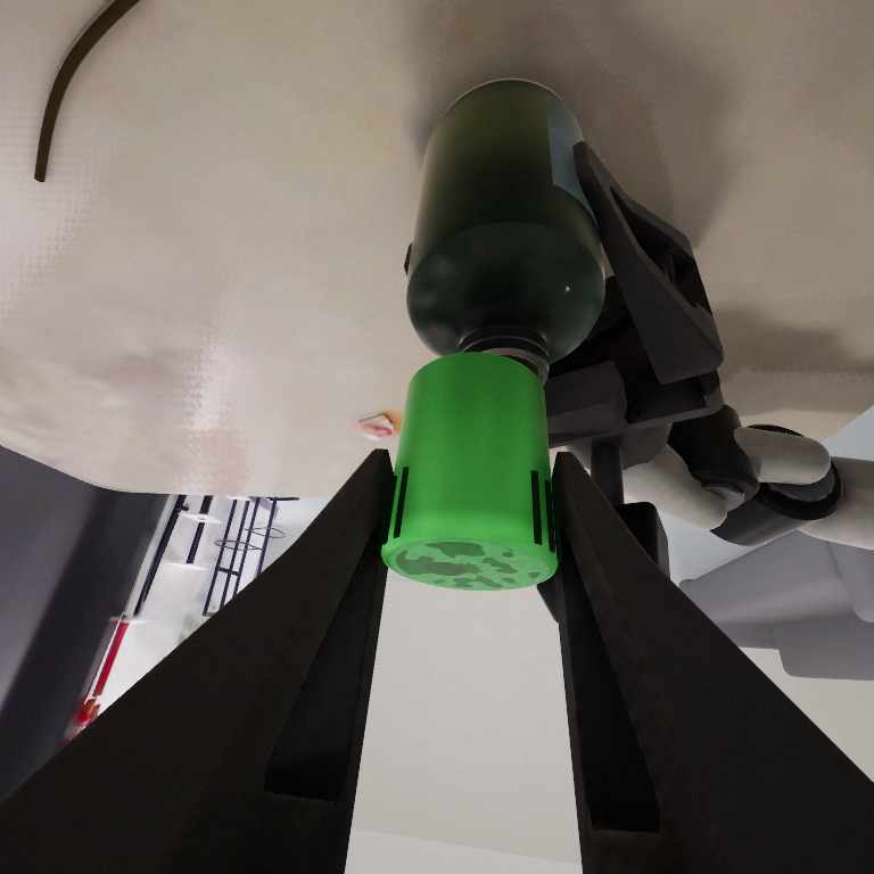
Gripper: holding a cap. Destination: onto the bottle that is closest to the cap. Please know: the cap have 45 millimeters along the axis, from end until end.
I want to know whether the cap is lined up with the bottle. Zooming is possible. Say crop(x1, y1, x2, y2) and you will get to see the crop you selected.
crop(310, 310, 650, 650)
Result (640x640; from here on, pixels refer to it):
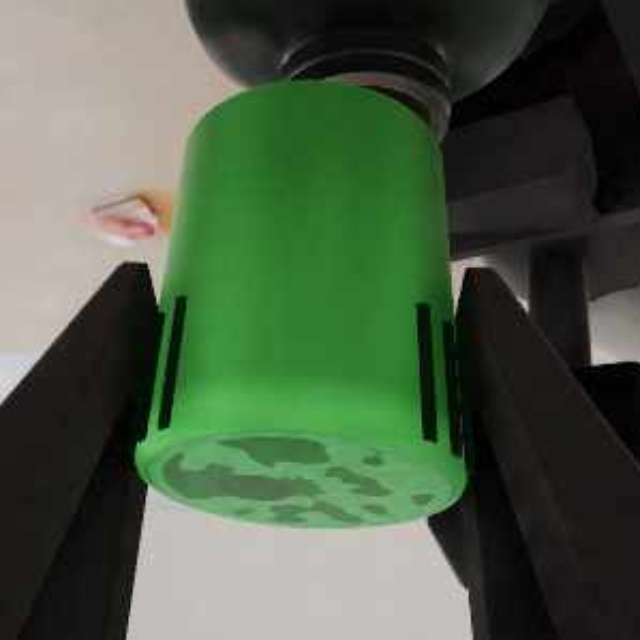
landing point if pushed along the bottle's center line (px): (312, 118)
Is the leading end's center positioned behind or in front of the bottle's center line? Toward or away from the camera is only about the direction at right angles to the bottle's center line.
in front
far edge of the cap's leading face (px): (312, 243)
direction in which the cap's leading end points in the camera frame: [0.08, -0.82, 0.56]
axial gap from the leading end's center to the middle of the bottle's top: 9.2 mm
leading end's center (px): (310, 171)
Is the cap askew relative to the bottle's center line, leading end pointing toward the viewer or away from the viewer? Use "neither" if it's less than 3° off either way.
away
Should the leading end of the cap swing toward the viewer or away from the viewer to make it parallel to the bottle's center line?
toward
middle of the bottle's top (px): (362, 131)
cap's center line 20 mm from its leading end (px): (305, 291)
